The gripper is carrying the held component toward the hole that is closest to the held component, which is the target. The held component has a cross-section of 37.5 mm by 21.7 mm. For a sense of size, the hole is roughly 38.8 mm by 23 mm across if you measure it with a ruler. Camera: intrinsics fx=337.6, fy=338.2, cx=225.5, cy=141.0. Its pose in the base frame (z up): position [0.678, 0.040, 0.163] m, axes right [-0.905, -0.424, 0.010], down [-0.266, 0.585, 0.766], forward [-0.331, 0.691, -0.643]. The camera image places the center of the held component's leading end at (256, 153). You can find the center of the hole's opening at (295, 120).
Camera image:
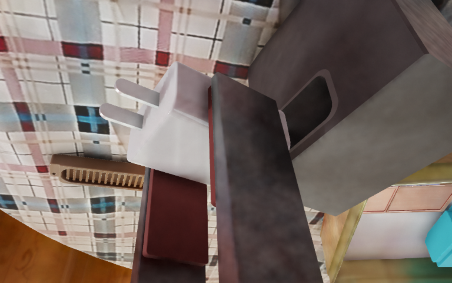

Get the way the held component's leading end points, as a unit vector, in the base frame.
[-0.98, 0.17, -0.07]

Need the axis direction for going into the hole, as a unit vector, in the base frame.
[-1.00, 0.10, 0.00]

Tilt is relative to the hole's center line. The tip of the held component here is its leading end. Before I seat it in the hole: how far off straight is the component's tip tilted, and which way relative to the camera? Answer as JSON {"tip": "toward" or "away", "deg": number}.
{"tip": "away", "deg": 6}

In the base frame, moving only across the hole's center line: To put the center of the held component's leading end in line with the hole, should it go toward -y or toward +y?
-y

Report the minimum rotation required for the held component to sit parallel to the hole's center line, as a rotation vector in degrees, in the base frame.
[0, 4, 4]

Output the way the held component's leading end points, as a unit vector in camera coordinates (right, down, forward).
[0.82, 0.31, 0.49]

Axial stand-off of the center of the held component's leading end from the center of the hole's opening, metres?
0.0118 m

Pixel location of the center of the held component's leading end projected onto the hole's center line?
(272, 109)

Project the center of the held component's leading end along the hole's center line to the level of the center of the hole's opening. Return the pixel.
(279, 162)
